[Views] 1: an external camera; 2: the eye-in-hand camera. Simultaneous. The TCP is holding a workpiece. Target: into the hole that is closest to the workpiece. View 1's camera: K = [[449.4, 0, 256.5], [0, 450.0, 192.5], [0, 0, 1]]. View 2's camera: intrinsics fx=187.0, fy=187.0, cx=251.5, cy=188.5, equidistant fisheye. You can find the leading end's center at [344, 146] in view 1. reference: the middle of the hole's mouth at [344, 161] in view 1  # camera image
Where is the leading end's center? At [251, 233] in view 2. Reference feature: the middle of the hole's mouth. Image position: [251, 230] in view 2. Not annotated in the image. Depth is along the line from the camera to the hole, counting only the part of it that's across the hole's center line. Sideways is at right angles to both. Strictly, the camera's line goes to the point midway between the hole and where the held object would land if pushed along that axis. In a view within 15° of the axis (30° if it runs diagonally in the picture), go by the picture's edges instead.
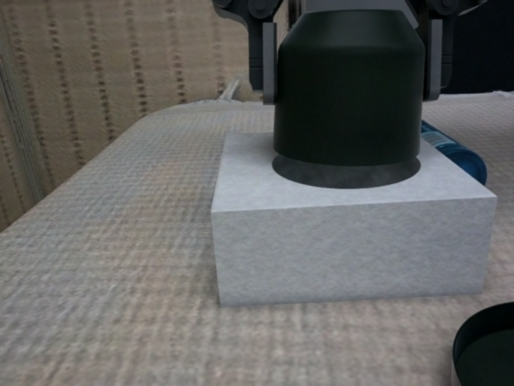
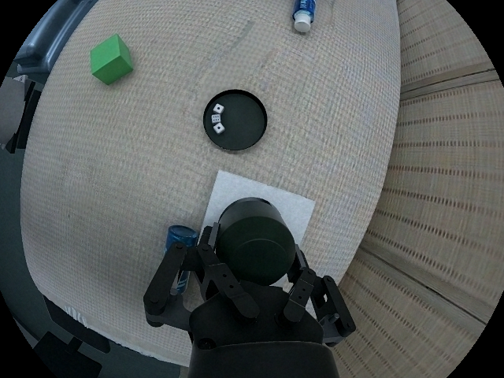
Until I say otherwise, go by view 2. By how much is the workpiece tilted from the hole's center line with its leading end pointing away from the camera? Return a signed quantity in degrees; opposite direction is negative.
0
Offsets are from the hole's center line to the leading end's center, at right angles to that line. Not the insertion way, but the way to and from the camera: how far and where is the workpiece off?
1 mm too far from the camera
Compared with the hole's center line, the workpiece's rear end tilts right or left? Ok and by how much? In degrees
left, 4°
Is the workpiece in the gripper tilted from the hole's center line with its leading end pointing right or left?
right
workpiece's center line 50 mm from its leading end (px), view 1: [349, 47]
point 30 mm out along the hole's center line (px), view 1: [345, 105]
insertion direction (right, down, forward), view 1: [0.06, 0.92, 0.38]
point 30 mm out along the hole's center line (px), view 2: [255, 240]
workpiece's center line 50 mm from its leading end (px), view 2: [256, 255]
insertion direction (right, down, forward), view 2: [-0.15, -0.12, 0.98]
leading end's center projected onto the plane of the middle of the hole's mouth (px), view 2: [250, 231]
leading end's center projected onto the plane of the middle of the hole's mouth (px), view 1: [343, 160]
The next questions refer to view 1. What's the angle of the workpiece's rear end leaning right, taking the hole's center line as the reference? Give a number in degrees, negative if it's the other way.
2
